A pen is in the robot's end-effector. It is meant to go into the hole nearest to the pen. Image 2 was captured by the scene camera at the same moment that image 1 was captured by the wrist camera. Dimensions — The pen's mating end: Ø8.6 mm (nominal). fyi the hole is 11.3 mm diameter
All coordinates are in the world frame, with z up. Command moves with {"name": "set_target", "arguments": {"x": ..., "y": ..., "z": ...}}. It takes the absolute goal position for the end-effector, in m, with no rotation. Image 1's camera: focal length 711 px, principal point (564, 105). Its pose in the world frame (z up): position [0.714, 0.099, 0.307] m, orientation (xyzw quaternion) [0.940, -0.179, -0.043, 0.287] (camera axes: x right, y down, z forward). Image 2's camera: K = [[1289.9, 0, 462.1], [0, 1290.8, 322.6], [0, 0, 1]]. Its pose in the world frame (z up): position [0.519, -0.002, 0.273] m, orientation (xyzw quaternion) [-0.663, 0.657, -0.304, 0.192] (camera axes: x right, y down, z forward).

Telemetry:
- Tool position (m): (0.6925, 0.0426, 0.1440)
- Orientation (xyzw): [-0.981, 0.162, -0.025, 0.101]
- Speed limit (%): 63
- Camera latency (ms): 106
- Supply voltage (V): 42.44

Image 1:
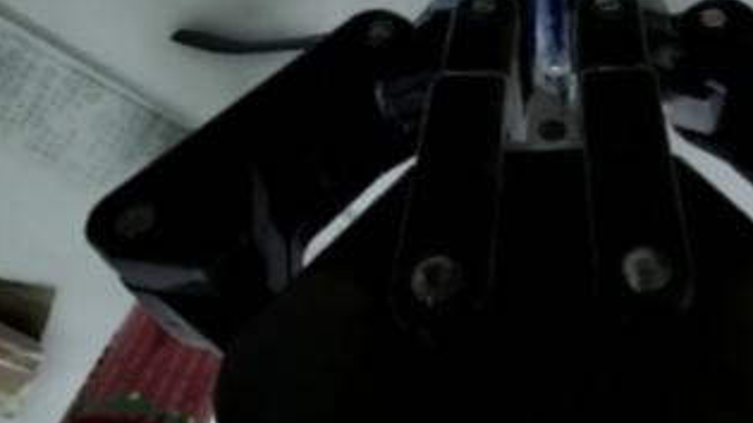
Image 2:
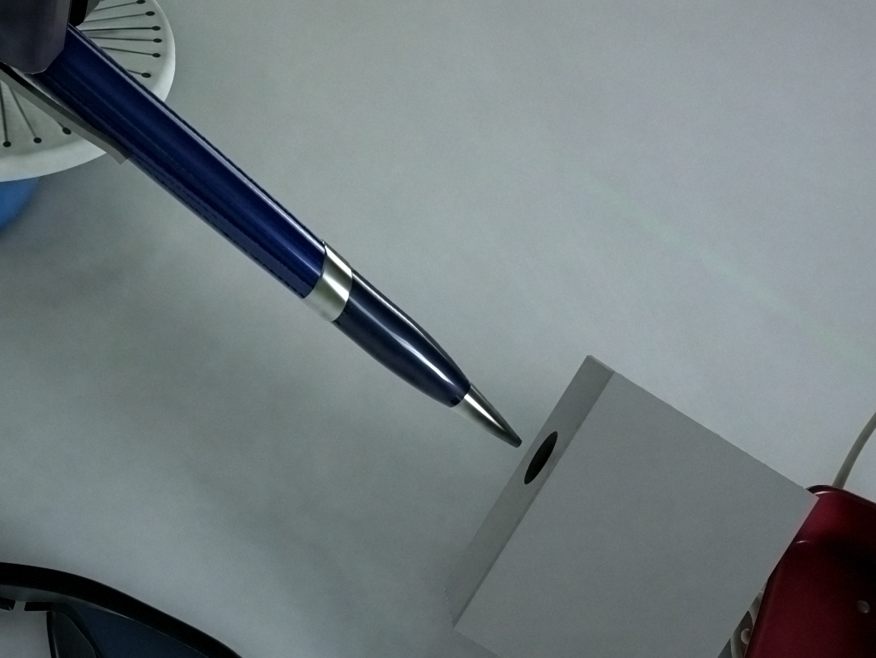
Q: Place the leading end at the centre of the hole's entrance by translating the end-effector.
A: {"name": "set_target", "arguments": {"x": 0.6870, "y": 0.0395, "z": 0.1475}}
